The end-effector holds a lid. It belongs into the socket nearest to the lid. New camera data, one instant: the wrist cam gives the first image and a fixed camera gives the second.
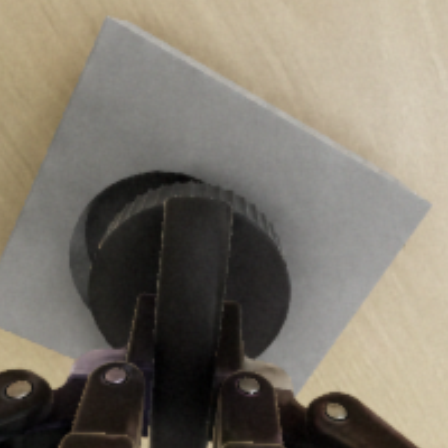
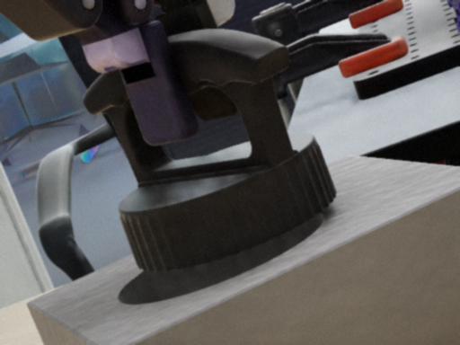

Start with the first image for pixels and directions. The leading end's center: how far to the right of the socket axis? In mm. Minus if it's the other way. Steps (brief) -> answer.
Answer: Leading end at [192, 270], socket at [164, 263]
Gap along the axis ≈ 5.0 mm
Pushed straight in, it lands at [193, 265]
Its miss has a component of 28.5 px right
Scale that way ≈ 2.65 px/mm
Offset = 28.5 / 2.65 = 10.8 mm
So: 10.8
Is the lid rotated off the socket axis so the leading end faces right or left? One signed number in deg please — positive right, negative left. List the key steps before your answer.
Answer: Leading end at [192, 270]
50 mm back along its center line: [186, 349]
If it were straight, that would be at [185, 344]
The difference has a component of 2.0 px right
At about 3.58 px/mm, that's 2.0 / 3.58 = 0.6 mm
Its back end leans asin(0.6 / 50) = 1° that way, so its leading end points left
So: -1
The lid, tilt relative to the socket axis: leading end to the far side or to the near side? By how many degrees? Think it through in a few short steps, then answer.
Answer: If it were straight, the lid would be seen about 25° from end-on
It's seen about 26° from end-on
Its back end leans 26 - 25 = 1° to the far side, so its leading end points to the near side
So: 1° to the near side
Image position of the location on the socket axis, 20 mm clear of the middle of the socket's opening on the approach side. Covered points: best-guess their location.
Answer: [159, 287]
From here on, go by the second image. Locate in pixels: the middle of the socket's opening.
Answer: [220, 256]
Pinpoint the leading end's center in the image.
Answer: [236, 228]
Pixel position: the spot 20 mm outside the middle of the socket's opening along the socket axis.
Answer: [197, 199]
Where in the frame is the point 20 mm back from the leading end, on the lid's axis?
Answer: [215, 172]
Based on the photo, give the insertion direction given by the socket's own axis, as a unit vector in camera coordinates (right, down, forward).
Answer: [0.37, 0.92, 0.16]
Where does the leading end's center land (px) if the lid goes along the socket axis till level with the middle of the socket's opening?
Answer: [242, 242]
